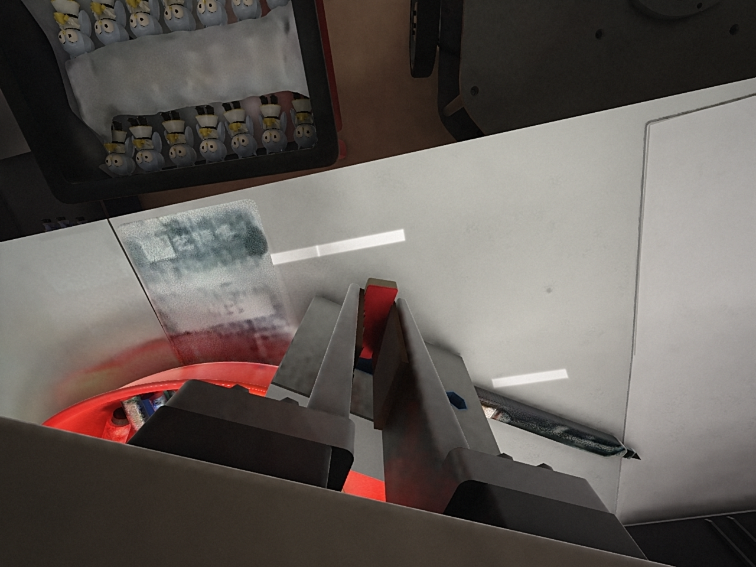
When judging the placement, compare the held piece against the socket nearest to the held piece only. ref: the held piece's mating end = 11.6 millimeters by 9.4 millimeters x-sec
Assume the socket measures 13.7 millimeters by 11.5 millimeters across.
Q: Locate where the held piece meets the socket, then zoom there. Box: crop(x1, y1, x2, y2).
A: crop(270, 250, 430, 410)
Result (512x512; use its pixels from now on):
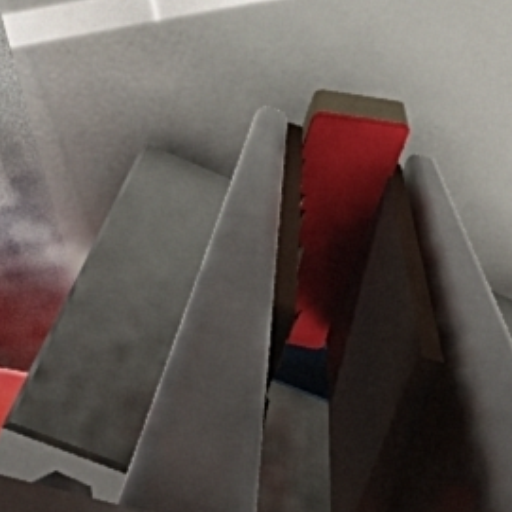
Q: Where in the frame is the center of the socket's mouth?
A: (300, 362)
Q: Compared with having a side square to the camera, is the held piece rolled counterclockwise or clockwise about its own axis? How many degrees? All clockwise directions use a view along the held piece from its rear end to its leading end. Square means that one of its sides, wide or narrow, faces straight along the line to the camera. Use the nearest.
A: 8.5° counterclockwise
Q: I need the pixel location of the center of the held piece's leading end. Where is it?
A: (280, 325)
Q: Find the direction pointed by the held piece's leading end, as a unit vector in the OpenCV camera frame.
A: [-0.31, 0.89, 0.32]
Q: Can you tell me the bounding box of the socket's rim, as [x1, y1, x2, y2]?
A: [251, 321, 344, 406]
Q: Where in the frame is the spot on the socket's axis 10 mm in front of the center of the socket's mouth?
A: (330, 307)
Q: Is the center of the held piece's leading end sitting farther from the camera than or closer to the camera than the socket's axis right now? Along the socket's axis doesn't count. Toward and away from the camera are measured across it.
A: closer
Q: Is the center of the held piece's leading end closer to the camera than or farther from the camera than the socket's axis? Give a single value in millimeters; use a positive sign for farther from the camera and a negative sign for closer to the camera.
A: -2.7
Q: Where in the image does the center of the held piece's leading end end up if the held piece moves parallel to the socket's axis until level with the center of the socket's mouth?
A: (264, 356)
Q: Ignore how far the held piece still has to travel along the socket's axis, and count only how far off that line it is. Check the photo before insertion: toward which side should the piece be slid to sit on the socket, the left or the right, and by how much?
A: The right, 4.7 mm
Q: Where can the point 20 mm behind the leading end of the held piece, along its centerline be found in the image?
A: (326, 198)
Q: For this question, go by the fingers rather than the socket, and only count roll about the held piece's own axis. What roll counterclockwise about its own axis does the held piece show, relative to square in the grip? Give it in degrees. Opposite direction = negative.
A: 0.2
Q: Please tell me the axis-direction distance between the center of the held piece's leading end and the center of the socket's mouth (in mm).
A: 5.4
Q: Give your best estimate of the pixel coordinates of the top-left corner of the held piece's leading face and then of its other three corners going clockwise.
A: (244, 296), (319, 317), (319, 356), (238, 334)
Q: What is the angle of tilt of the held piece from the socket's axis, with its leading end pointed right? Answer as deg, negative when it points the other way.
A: 7.2
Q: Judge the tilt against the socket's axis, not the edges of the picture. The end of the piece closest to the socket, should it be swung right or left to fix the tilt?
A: It should be swung left.
